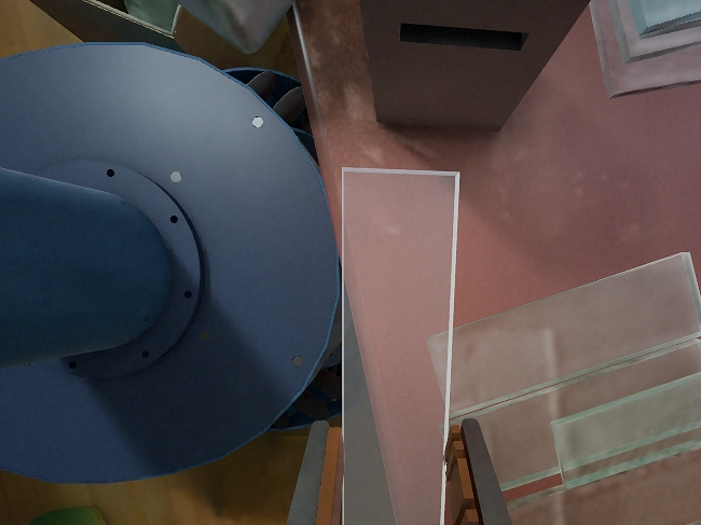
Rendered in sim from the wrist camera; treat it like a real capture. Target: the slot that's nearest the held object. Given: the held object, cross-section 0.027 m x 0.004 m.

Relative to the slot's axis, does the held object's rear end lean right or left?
right
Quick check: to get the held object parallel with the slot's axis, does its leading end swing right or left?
right
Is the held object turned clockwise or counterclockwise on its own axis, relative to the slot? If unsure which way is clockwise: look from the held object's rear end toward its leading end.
clockwise
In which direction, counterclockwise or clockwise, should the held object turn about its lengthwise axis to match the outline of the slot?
counterclockwise
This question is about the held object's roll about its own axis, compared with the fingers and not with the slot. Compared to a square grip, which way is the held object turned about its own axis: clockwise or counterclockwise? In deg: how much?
clockwise, 1°
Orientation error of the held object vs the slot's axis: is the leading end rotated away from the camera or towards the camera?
towards
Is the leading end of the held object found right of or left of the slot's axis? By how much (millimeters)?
left, 11.5 mm
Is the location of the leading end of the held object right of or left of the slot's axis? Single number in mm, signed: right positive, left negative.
-11.5
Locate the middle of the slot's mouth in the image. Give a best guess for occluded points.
(462, 37)
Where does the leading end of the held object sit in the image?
(400, 171)
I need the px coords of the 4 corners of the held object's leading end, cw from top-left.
(341, 167), (459, 171), (455, 175), (343, 171)
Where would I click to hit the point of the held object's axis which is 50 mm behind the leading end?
(396, 376)
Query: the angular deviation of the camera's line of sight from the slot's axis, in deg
55°
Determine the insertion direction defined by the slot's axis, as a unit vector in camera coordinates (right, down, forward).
[0.08, -1.00, -0.06]
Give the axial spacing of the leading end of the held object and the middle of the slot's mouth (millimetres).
30.9 mm
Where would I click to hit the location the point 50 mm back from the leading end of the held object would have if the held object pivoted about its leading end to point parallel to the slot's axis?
(384, 381)
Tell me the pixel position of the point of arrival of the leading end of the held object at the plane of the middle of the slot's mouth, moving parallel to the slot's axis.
(411, 34)
